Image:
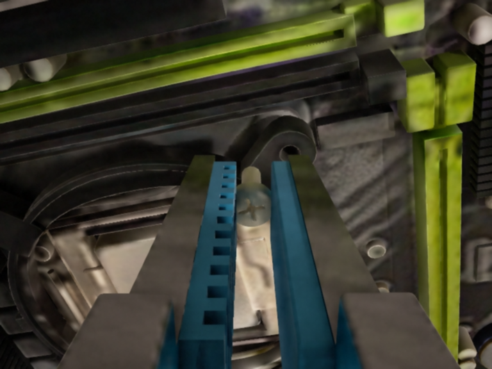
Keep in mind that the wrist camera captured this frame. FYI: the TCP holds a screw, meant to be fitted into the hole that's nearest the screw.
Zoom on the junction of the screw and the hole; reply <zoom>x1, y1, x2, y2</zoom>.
<zoom>160, 110, 310, 260</zoom>
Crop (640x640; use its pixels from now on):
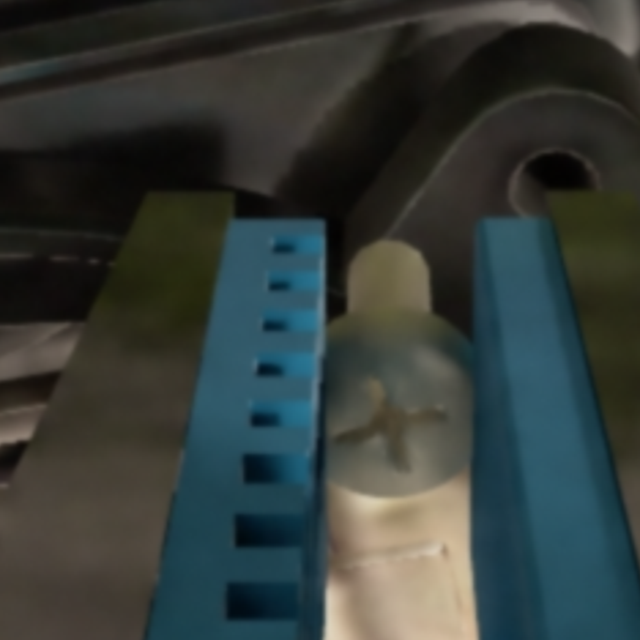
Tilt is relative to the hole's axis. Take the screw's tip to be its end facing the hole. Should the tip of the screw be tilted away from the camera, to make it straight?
No
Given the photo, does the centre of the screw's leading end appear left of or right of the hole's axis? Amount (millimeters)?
left, 9 mm
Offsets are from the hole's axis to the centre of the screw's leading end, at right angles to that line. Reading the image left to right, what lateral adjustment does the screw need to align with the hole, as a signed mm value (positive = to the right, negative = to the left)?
+9 mm
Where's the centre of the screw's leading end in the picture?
(388, 273)
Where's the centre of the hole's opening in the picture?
(554, 188)
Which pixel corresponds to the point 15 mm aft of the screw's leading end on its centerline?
(389, 422)
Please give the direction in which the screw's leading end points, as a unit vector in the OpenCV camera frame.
[0.01, -0.44, 0.90]
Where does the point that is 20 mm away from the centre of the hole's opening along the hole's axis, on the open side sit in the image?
(588, 421)
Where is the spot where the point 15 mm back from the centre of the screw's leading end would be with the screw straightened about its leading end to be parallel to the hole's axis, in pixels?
(390, 465)
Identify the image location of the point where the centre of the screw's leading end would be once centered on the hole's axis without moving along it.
(566, 271)
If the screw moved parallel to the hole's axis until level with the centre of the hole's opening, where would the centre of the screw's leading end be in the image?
(387, 190)
